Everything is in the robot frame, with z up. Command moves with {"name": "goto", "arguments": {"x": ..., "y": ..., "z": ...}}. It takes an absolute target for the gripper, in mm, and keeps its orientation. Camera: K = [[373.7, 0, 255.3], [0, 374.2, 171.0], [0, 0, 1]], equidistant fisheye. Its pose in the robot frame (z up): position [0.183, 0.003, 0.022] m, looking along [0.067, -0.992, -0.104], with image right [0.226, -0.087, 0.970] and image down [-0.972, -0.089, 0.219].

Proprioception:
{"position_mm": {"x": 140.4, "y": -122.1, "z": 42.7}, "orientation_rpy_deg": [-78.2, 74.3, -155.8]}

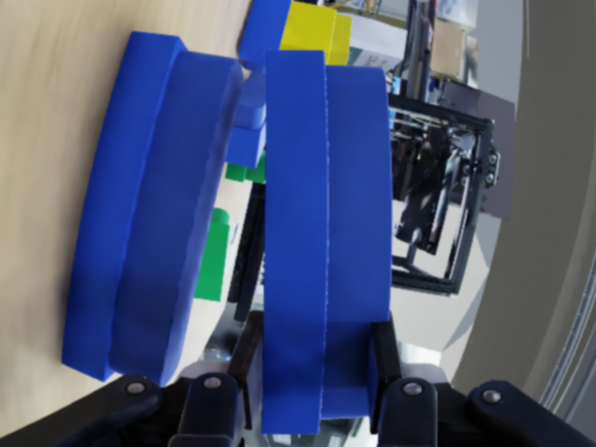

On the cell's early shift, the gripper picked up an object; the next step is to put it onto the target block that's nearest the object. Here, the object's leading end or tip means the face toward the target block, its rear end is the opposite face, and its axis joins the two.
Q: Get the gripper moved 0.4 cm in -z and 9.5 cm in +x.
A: {"name": "goto", "arguments": {"x": 235.4, "y": -122.1, "z": 38.7}}
